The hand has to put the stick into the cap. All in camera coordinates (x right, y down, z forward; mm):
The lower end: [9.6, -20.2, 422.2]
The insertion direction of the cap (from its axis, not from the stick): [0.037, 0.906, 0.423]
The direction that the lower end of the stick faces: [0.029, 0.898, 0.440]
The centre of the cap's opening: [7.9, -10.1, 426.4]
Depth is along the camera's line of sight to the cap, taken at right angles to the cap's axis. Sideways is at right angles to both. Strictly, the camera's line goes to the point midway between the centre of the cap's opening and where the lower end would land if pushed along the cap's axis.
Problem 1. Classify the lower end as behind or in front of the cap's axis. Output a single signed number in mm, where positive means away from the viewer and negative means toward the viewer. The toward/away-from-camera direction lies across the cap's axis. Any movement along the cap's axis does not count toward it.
0.5
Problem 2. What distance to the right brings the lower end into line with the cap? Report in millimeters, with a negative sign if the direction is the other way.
-2.0
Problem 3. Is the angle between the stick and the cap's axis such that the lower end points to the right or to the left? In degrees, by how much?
0°
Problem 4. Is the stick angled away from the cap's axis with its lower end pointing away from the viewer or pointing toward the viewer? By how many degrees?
away, 1°
